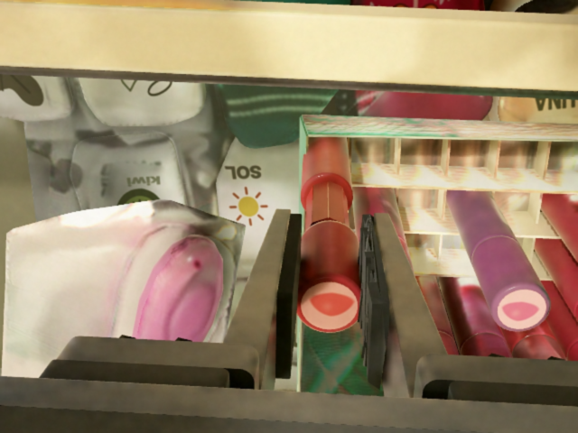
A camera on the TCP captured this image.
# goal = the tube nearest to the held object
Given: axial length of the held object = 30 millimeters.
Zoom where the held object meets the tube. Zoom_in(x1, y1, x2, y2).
zoom_in(280, 190, 410, 320)
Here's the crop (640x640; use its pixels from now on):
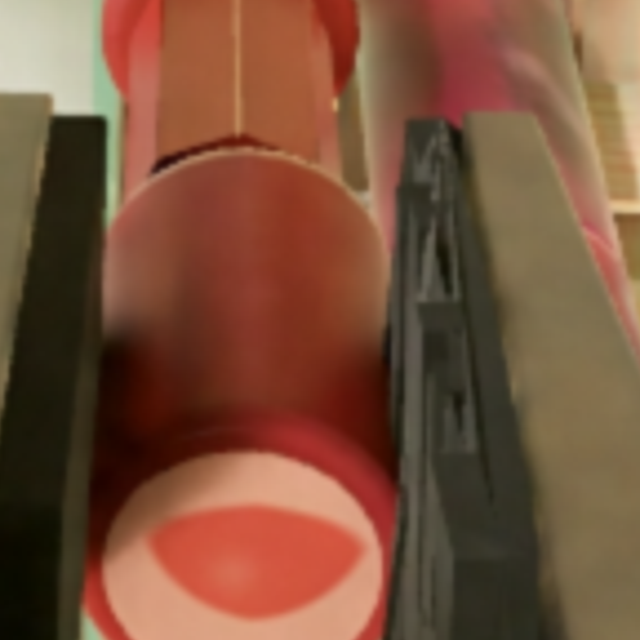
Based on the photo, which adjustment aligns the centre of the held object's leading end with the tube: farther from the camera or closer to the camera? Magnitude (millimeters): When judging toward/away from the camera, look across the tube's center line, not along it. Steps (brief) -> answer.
Leading end at [243, 276], tube at [234, 232]
Gap along the axis ≈ 1.2 mm
Pushed straight on, it lands at [243, 266]
Its miss has a component of 34.0 px farther from the camera
Scale that way ≈ 15.11 px/mm
Offset = 34.0 / 15.11 = 2.3 mm
Final answer: Closer, 2.3 mm
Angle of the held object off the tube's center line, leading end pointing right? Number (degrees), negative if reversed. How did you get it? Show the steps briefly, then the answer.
Leading end at [243, 276]
30 mm back along its center line: [242, 568]
If it were straight, that would be at [250, 574]
The difference has a component of 8.3 px left
At about 20.27 px/mm, that's 8.3 / 20.27 = 0.4 mm
Its tail end leans asin(0.4 / 30) = 1° that way, so its leading end points right
Final answer: 1
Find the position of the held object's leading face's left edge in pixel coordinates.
[97, 278]
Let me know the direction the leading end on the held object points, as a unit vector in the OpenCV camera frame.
[0.06, -0.44, 0.90]
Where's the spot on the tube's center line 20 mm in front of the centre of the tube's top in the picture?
[238, 415]
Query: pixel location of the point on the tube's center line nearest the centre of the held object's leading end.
[234, 243]
